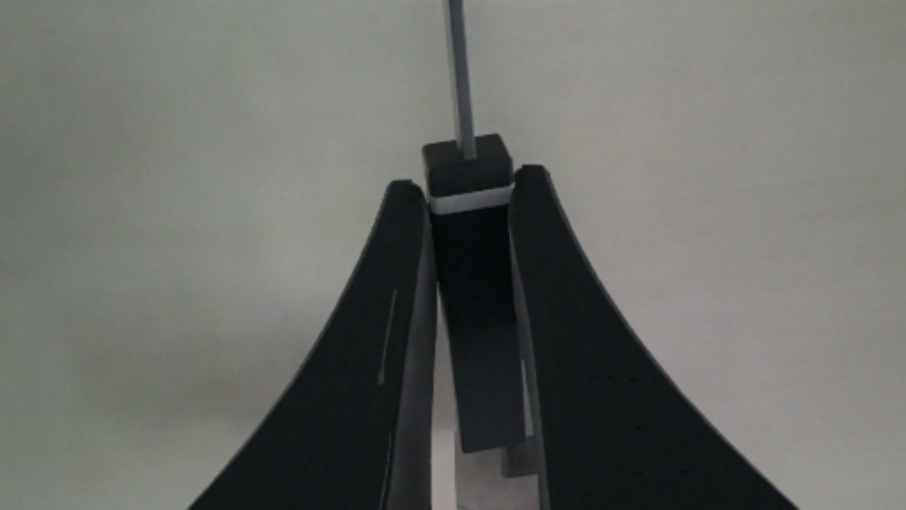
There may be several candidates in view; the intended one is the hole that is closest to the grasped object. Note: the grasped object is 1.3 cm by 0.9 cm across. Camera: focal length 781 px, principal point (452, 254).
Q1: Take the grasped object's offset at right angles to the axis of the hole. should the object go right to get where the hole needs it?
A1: yes

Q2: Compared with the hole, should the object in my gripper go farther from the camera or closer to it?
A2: It should go farther from the camera.

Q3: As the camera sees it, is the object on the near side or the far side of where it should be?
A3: the near side

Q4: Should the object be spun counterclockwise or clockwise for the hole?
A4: Clockwise

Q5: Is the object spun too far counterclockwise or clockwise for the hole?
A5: Counterclockwise

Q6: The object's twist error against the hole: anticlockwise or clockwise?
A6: The twist error is anticlockwise.

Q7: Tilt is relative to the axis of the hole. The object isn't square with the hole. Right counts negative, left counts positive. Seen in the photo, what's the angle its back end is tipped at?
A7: -6°

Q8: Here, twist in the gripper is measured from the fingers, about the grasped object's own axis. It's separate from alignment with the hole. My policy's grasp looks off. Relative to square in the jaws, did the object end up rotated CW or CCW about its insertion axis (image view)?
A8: CCW

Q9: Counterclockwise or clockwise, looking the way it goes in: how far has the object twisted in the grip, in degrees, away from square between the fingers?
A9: counterclockwise, 11 degrees
